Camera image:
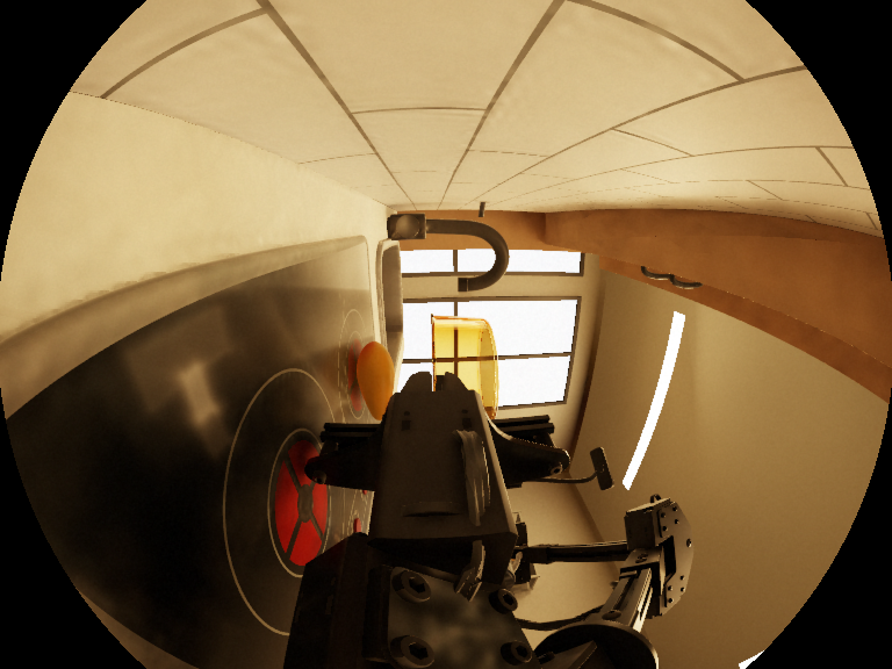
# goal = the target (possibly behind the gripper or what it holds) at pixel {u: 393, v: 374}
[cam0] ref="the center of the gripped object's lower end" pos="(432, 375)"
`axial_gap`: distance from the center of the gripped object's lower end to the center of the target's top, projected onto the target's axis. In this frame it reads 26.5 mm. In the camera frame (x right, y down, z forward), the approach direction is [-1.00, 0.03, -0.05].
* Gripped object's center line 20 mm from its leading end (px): (461, 374)
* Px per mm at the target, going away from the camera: 0.2
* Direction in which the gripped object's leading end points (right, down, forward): [-1.00, 0.03, -0.05]
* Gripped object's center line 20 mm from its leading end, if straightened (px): (461, 374)
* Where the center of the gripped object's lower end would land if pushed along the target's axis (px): (394, 376)
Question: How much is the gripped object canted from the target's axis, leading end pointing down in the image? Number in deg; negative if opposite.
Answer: 0
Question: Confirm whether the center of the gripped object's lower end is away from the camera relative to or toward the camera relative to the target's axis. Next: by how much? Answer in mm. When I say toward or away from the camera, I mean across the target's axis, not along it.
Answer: Can't tell exactly from this view: somewhere between 6.0 mm toward and 21.0 mm away. I'd look again from closer, or from another side.
